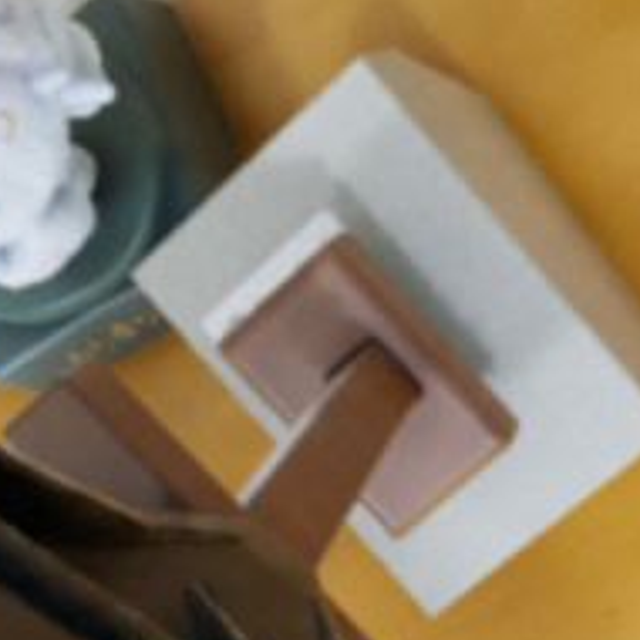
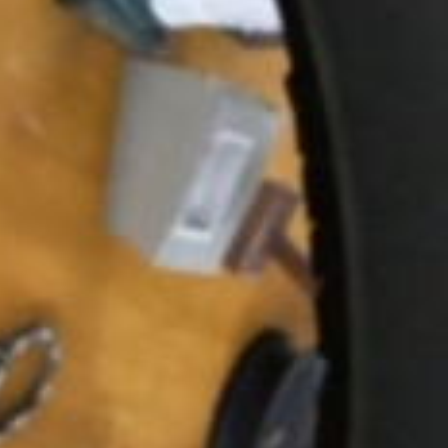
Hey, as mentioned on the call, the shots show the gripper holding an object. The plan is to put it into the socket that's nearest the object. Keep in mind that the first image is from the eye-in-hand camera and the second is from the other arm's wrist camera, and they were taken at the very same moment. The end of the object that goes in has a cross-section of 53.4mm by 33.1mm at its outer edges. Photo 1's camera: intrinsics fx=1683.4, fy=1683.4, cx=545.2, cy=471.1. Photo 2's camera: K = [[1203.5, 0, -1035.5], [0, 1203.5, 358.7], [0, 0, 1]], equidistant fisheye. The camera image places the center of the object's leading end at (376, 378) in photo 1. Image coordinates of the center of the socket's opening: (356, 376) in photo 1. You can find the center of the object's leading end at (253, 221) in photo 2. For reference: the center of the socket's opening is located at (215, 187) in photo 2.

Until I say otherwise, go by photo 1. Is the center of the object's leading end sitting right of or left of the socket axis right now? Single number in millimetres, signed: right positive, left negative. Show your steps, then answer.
Leading end at (376, 378), socket at (356, 376)
Gap along the axis ≈ 25.8 mm
Pushed straight in, it lands at (408, 350)
Its miss has a component of 52.8 px right
Scale that way ≈ 4.41 px/mm
Offset = 52.8 / 4.41 = 12.0 mm
Answer: 12.0
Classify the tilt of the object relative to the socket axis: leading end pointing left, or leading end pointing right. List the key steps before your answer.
Leading end at (376, 378)
50 mm back along its center line: (322, 446)
If it were straight, that would be at (299, 446)
The difference has a component of 23.0 px right
At about 5.47 px/mm, that's 23.0 / 5.47 = 4.2 mm
Its rear end leans asin(4.2 / 50) = 5° that way, so its leading end points left
Answer: Left
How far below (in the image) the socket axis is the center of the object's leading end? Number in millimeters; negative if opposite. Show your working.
Leading end at (376, 378), socket at (356, 376)
Gap along the axis ≈ 25.8 mm
Pushed straight in, it lands at (408, 350)
Its miss has a component of 28.6 px up in the image
Scale that way ≈ 4.44 px/mm
Offset = 28.6 / 4.44 = 6.4 mm
Answer: -6.4
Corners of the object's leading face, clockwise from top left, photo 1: (229, 333), (345, 226), (523, 424), (406, 523)
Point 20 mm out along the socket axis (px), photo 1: (329, 399)
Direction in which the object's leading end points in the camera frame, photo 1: [0.09, -0.29, 0.95]
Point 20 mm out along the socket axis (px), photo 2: (238, 208)
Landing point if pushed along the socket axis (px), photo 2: (224, 194)
